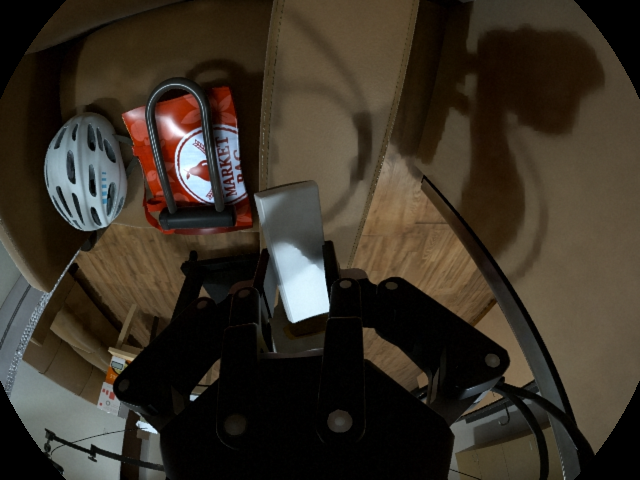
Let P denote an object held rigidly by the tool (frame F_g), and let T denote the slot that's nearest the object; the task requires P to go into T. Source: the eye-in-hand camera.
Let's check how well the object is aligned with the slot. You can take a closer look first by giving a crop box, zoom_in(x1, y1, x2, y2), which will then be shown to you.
zoom_in(160, 110, 430, 380)
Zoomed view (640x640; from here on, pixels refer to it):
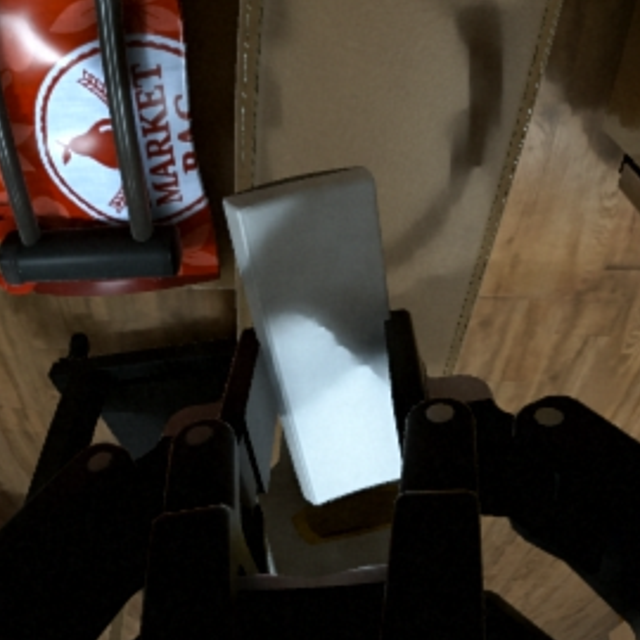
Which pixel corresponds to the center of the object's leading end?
(356,484)
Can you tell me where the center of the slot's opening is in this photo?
(361,510)
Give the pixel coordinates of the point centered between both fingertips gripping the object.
(331,351)
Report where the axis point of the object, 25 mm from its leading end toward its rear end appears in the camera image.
(344,422)
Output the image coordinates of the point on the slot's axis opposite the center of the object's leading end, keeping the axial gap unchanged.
(367,482)
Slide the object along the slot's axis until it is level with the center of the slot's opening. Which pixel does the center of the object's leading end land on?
(351,512)
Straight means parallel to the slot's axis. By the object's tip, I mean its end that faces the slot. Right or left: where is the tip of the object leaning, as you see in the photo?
right
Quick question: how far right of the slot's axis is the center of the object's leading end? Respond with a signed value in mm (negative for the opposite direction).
-3
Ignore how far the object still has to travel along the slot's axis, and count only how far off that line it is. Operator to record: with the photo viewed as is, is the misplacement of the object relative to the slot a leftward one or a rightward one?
Leftward
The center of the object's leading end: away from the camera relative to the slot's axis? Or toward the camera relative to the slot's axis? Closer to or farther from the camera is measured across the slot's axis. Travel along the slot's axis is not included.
toward
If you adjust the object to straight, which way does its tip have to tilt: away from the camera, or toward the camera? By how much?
Away from the camera, 6 degrees
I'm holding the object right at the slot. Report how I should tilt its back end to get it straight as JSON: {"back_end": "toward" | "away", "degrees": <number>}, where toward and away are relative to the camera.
{"back_end": "toward", "degrees": 6}
